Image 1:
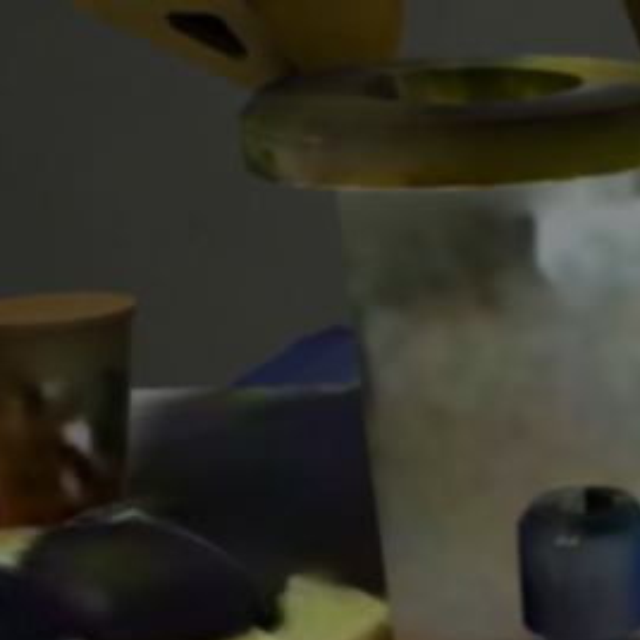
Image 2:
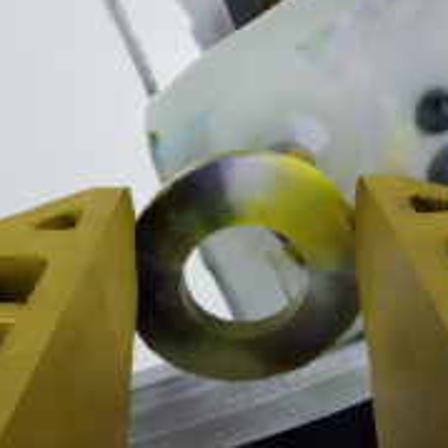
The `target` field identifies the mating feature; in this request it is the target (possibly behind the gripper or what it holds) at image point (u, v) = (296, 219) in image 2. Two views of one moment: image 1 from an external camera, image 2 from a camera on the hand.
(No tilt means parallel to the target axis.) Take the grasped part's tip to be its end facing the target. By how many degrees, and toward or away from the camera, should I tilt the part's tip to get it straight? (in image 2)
2 degrees, away from the camera.
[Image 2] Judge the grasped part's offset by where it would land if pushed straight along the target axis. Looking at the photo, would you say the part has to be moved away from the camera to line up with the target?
Yes
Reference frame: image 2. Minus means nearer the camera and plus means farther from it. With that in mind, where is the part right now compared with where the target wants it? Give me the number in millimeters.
-3.3 mm
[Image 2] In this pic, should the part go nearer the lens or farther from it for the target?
Farther
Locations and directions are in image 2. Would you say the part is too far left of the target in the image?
Yes
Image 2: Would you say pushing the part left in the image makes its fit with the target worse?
Yes
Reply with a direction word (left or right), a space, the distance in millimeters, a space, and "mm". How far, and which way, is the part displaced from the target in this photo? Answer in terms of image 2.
left 9.6 mm
